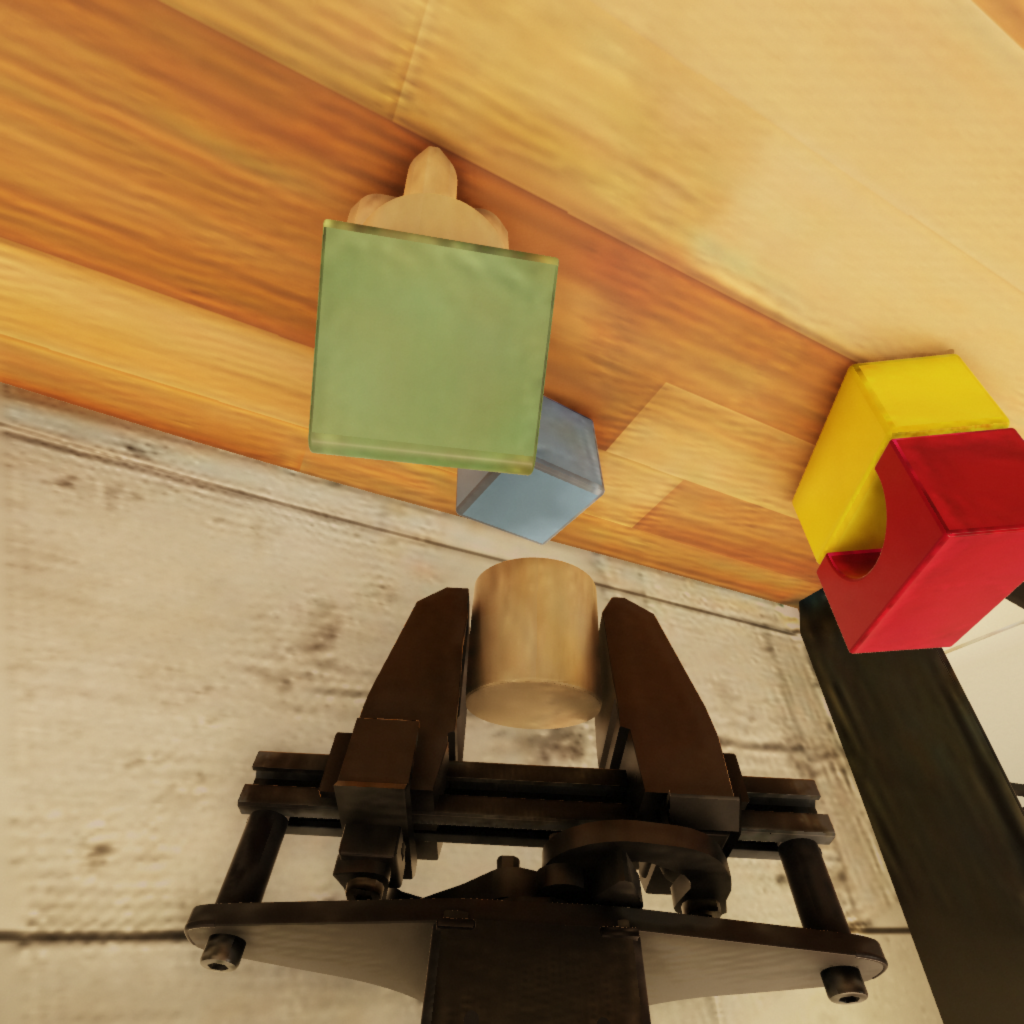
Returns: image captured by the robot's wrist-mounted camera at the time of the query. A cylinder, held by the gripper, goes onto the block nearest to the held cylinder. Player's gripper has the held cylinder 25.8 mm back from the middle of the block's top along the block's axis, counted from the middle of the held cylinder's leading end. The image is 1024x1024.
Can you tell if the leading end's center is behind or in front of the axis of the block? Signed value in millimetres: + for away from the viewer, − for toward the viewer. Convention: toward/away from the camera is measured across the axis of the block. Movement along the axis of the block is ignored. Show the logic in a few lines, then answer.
Leading end at (534, 589), block at (529, 504)
Gap along the axis ≈ 25.8 mm
Pushed straight on, it lands at (529, 506)
Its miss has a component of 1.5 px away from the viewer
Scale that way ≈ 2.34 px/mm
Offset = 1.5 / 2.34 = 0.6 mm
Answer: 0.6

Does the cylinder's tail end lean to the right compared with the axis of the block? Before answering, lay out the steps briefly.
Leading end at (534, 589)
20 mm back along its center line: (533, 668)
If it were straight, that would be at (539, 668)
The difference has a component of 6.4 px to the left
At about 4.54 px/mm, that's 6.4 / 4.54 = 1.4 mm
Its tail end leans asin(1.4 / 20) = 4° that way, so its leading end points to the right
Answer: no
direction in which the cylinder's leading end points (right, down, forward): [0.04, -0.79, 0.61]
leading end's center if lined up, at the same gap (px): (534, 588)
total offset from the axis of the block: 0.6 mm
